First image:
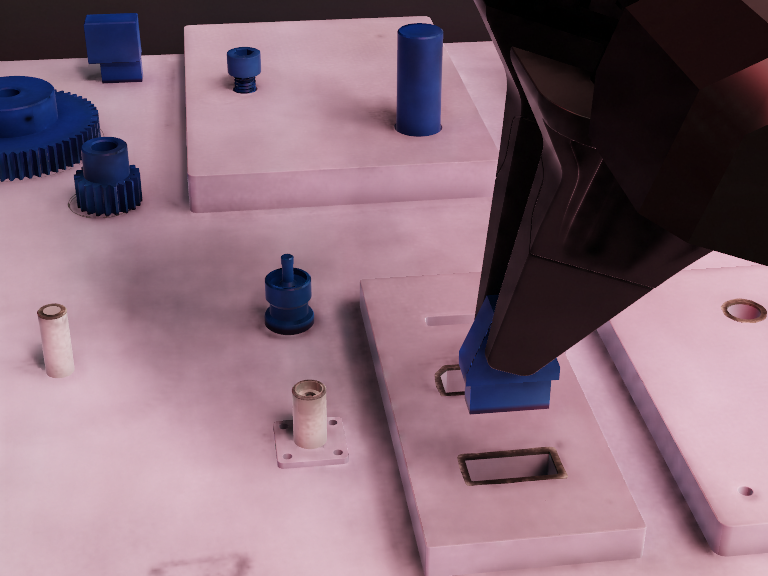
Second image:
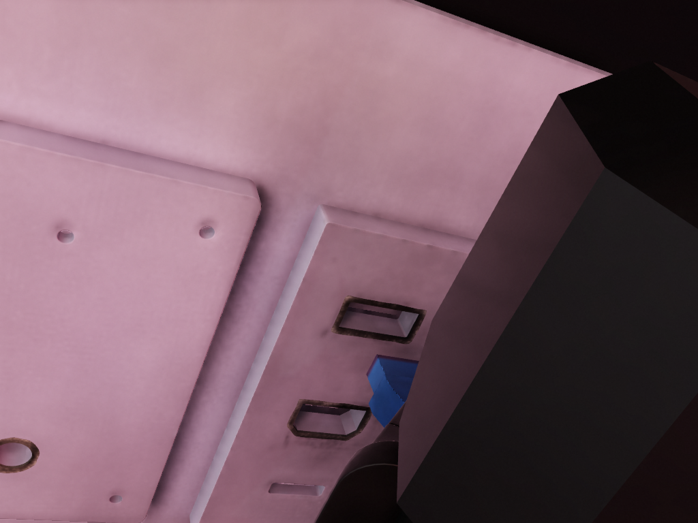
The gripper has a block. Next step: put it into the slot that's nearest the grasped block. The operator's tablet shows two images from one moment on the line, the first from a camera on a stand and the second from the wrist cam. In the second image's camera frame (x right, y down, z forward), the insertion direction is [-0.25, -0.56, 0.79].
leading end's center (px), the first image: (506, 403)
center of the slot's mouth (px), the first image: (511, 466)
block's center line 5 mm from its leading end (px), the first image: (507, 385)
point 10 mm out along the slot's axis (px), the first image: (513, 431)
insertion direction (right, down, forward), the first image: [0.00, 0.86, 0.51]
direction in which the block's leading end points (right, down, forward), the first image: [0.00, 0.86, 0.50]
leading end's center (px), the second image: (404, 369)
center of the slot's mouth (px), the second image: (379, 321)
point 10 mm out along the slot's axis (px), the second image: (390, 345)
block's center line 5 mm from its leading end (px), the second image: (410, 383)
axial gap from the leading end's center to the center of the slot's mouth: 17.4 mm
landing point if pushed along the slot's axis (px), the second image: (384, 325)
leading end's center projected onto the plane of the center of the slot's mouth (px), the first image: (502, 464)
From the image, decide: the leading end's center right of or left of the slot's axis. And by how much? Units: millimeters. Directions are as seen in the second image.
0.6 mm right
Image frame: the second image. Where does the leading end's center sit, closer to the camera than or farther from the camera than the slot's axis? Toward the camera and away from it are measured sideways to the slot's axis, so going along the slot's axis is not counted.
farther
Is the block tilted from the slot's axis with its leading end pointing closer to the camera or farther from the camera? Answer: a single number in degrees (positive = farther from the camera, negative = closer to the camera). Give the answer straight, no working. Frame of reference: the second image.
0
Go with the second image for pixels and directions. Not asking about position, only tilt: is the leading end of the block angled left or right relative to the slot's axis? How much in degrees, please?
0°
